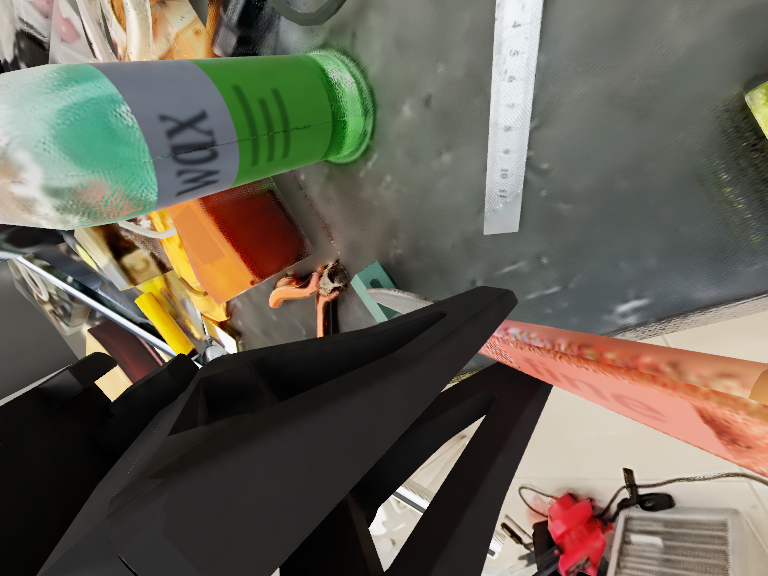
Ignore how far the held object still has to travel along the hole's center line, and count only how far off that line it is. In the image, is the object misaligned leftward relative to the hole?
Yes

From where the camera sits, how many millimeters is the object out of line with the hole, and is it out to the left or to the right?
6.3 mm, to the left

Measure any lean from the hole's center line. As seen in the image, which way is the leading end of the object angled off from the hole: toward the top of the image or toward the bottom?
top

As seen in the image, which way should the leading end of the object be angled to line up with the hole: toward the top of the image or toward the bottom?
bottom

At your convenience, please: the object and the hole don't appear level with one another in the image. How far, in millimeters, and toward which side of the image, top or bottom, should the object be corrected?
Toward the top, 2.0 mm

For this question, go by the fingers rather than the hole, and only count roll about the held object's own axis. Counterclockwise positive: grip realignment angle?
-10.9°

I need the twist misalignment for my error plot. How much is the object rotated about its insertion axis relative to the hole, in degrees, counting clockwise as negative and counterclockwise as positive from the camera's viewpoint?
11.8°

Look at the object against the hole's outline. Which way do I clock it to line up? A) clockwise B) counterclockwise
A

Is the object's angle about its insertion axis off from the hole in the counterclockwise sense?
Yes.

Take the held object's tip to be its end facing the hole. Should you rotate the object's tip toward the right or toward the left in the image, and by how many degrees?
Toward the right, 8.4°

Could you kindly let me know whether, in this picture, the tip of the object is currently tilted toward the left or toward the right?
The tip is tilted toward the left.
